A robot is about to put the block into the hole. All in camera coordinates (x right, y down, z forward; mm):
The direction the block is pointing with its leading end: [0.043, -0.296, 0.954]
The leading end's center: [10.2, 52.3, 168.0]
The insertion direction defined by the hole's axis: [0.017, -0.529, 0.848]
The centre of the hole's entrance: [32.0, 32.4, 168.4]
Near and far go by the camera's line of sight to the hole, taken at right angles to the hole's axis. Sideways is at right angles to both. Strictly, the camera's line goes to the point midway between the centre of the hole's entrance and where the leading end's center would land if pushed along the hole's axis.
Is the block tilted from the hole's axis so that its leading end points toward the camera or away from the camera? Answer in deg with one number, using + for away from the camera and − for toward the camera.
+15
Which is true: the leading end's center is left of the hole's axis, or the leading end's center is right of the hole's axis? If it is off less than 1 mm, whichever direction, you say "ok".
left
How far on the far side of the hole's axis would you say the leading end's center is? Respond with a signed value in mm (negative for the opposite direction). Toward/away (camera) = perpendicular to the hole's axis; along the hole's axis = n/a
+13.2
